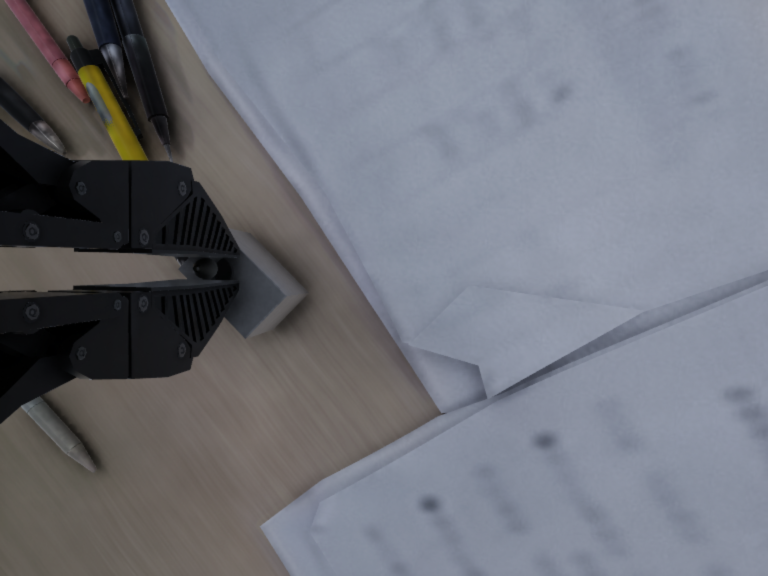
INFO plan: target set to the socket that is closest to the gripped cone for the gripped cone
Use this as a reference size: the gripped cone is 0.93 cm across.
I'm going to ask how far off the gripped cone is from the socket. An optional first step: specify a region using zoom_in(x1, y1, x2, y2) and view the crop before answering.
zoom_in(140, 210, 240, 310)
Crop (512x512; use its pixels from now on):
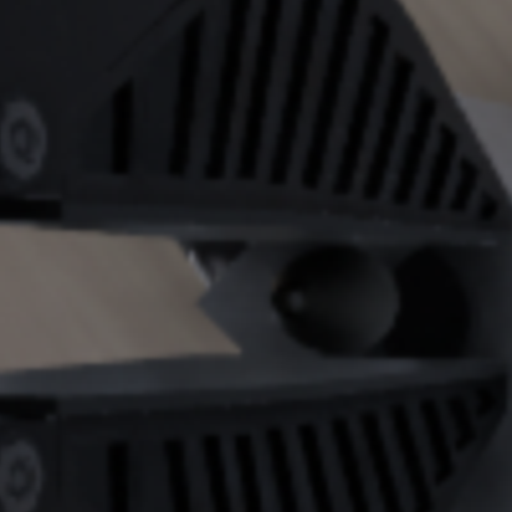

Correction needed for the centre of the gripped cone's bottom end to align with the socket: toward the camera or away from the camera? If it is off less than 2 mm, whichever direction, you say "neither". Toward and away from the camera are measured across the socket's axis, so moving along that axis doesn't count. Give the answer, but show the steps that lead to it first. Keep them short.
Leading end at (340, 300), socket at (390, 318)
Gap along the axis ≈ 1.7 mm
Pushed straight in, it lands at (350, 300)
Its miss has a component of 40.3 px away from the camera
Scale that way ≈ 11.2 px/mm
Offset = 40.3 / 11.2 = 3.6 mm
Final answer: toward

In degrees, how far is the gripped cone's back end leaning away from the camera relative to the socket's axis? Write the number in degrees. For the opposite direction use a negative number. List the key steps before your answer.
If it were straight, the gripped cone would be seen about 27° from end-on
It's seen about 11° from end-on
Its back end leans 27 - 11 = 16° toward the camera, so its leading end points away from the camera
Final answer: -16

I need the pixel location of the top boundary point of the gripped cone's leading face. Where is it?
(340, 245)

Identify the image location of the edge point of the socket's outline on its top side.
(391, 235)

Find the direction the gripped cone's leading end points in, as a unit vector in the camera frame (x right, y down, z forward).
[-0.17, -0.04, 0.98]
